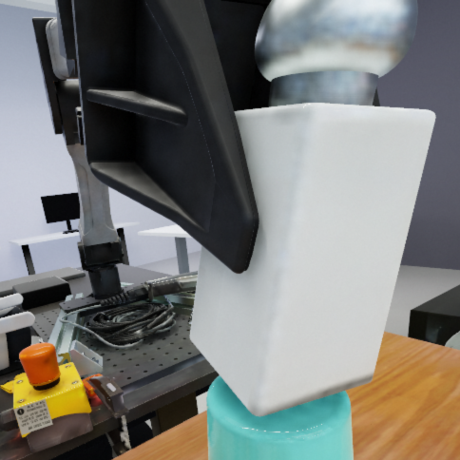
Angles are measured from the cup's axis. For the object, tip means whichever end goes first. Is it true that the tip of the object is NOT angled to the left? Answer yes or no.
no
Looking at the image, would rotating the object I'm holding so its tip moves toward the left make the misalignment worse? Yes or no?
Yes
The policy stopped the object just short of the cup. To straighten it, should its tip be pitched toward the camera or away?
Its tip should be pitched toward the camera.
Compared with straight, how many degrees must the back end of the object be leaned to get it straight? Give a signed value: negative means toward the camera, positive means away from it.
+6°
